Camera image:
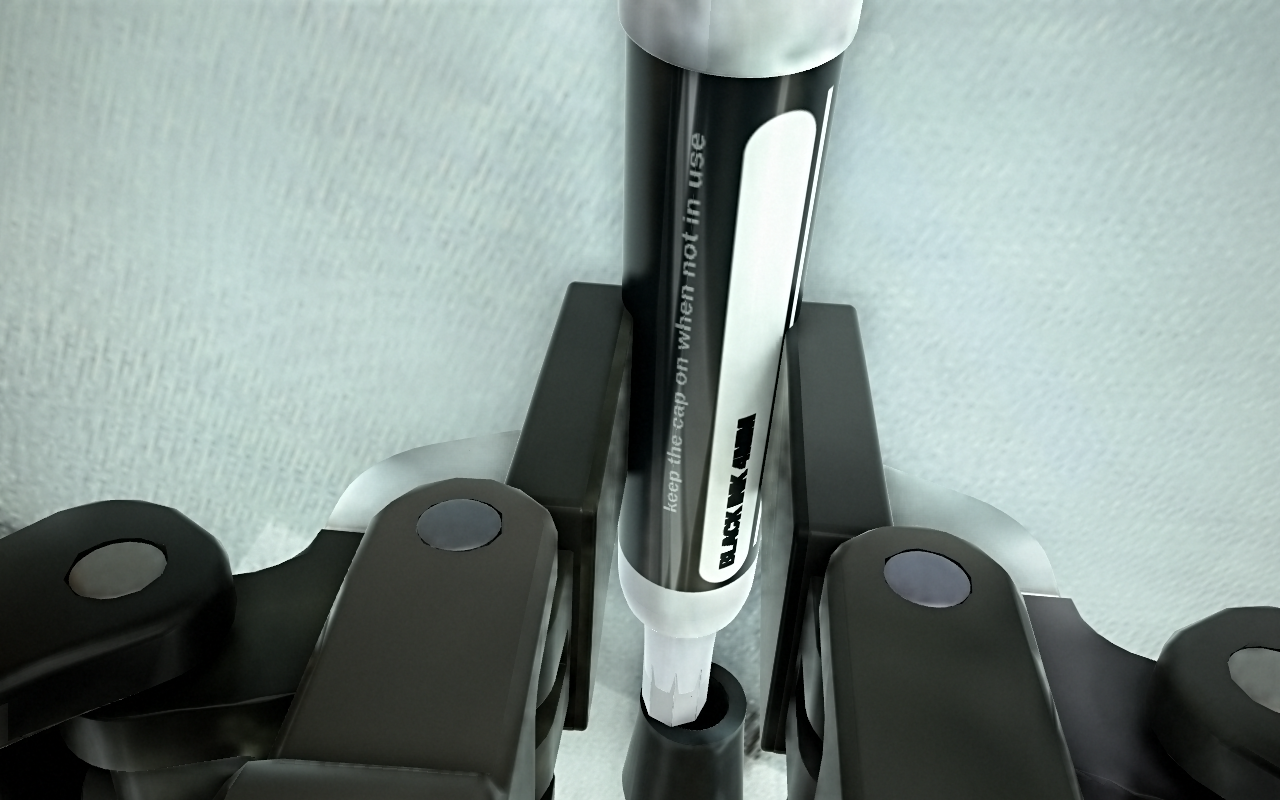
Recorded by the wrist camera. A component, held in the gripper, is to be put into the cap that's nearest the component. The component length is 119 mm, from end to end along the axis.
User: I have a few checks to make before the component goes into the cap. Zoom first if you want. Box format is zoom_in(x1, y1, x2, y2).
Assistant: zoom_in(540, 490, 850, 800)
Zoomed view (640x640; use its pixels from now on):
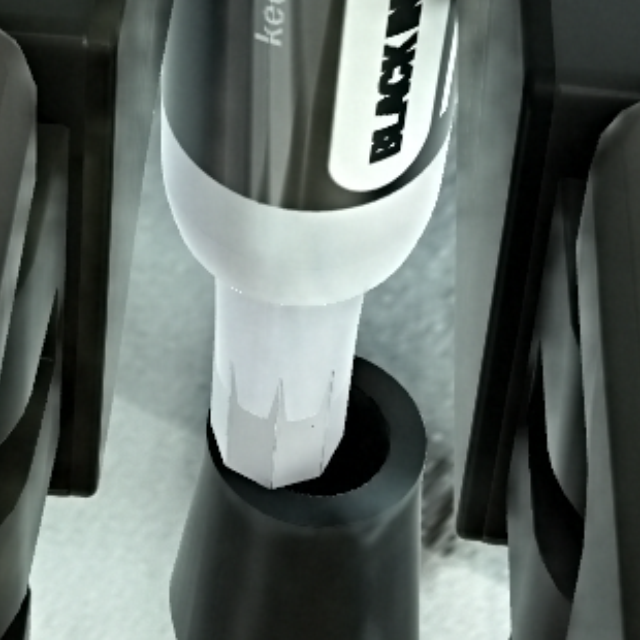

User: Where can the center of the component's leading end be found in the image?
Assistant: (276, 427)

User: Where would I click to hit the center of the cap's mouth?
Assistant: (316, 432)

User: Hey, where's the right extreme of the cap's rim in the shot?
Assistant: (390, 442)

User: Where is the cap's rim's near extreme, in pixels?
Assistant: (310, 494)

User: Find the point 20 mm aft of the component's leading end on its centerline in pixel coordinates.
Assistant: (291, 266)

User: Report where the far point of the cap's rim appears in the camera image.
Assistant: (323, 374)

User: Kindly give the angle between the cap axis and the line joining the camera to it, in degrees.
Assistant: 38

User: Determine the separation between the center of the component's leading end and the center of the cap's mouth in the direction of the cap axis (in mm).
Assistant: 1

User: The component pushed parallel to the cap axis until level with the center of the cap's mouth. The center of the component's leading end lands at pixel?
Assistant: (275, 440)

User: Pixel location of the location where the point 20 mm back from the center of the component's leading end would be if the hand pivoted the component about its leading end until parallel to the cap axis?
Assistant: (297, 226)

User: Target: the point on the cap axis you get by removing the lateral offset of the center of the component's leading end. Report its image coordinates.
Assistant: (318, 420)

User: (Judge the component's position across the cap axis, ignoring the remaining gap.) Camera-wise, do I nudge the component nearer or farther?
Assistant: farther

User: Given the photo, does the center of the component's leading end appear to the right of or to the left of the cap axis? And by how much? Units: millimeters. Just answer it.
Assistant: 3 mm left

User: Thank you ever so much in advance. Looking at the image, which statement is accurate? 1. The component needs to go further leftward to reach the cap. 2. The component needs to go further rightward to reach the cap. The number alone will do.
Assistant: 2

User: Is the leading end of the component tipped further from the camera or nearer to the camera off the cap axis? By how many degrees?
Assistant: 9° further

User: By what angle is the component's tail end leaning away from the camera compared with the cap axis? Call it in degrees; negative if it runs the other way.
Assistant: -9

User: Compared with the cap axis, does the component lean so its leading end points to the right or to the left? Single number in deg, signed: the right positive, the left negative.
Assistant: 0
